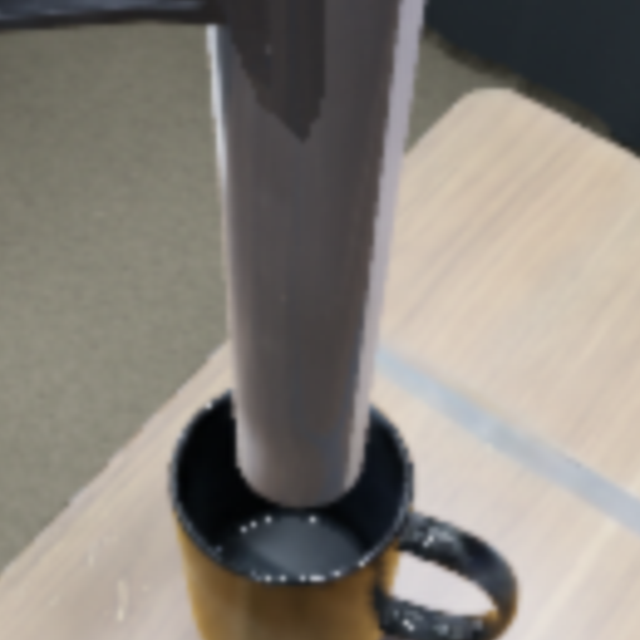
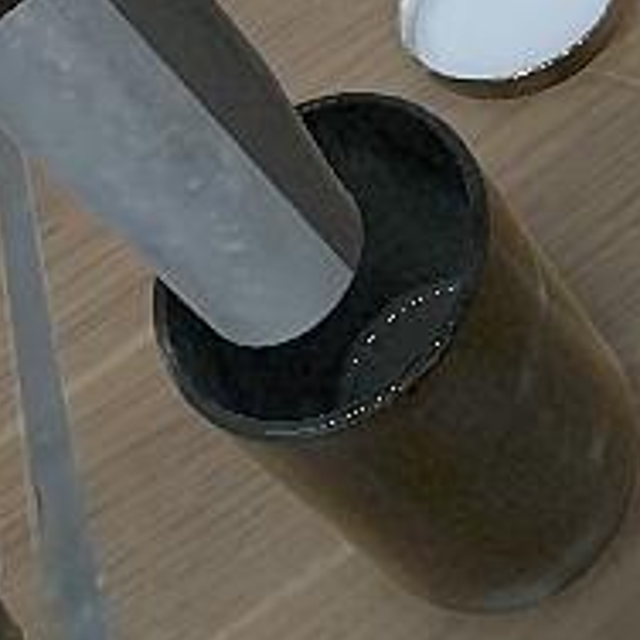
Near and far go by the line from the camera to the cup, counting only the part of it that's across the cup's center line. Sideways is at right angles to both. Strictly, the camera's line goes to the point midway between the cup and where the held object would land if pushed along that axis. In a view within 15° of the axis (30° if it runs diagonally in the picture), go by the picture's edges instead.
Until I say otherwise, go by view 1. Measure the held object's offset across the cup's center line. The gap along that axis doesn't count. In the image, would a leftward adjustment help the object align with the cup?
Yes
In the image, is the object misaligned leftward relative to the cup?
No
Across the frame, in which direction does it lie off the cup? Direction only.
right
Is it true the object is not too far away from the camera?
No
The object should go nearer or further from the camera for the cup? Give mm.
Nearer, 6.2 mm.
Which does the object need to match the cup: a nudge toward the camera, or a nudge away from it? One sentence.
It needs a nudge toward the camera.
